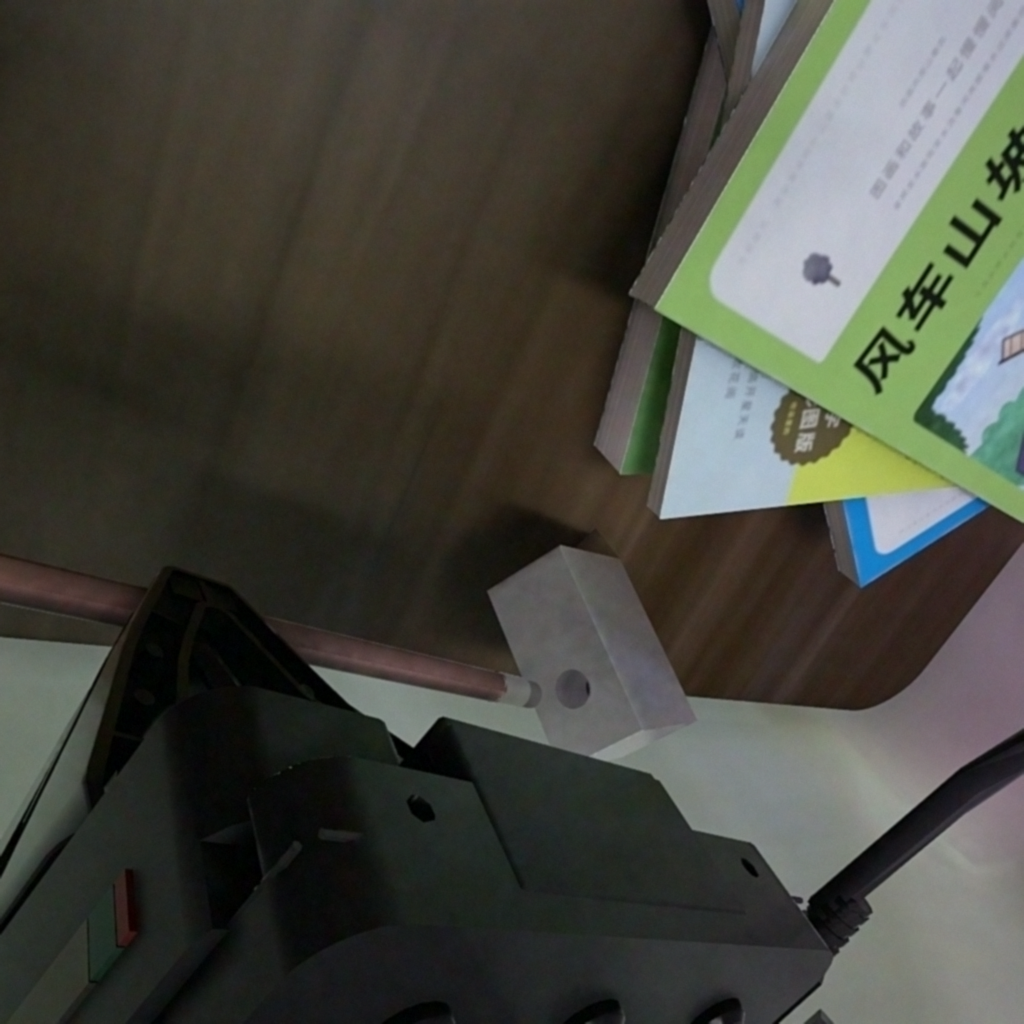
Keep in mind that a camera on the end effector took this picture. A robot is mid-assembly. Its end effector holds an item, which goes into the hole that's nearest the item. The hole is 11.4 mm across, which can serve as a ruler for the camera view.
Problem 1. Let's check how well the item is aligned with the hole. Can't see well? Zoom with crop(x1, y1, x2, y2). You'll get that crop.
crop(440, 580, 660, 800)
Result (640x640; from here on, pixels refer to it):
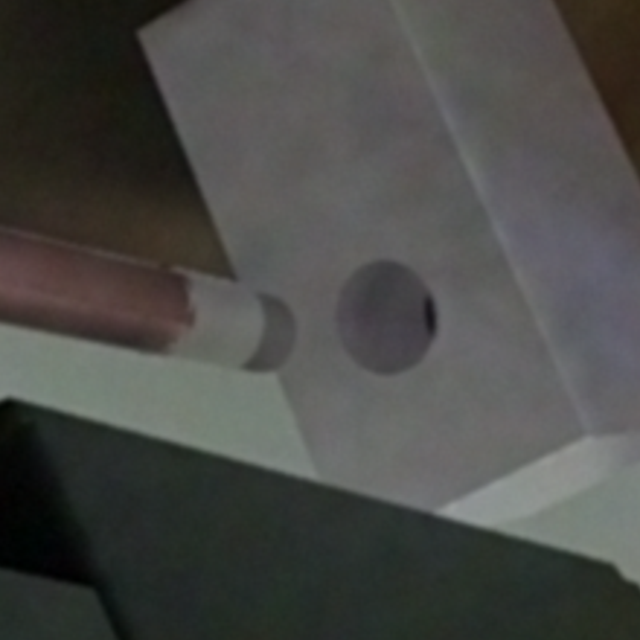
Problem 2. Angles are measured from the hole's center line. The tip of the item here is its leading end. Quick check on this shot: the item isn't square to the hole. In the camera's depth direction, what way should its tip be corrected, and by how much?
Away from the camera, 8°
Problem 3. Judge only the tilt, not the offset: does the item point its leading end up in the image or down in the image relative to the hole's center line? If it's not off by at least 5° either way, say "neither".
down
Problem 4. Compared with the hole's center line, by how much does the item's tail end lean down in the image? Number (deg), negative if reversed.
-10
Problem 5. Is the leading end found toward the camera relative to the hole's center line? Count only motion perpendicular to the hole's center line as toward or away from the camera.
yes
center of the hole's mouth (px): (385, 317)
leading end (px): (272, 335)
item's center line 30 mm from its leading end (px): (39, 284)
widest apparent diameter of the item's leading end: 79 px
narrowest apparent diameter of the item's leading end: 60 px
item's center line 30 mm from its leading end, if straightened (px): (80, 350)
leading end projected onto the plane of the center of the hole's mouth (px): (431, 323)
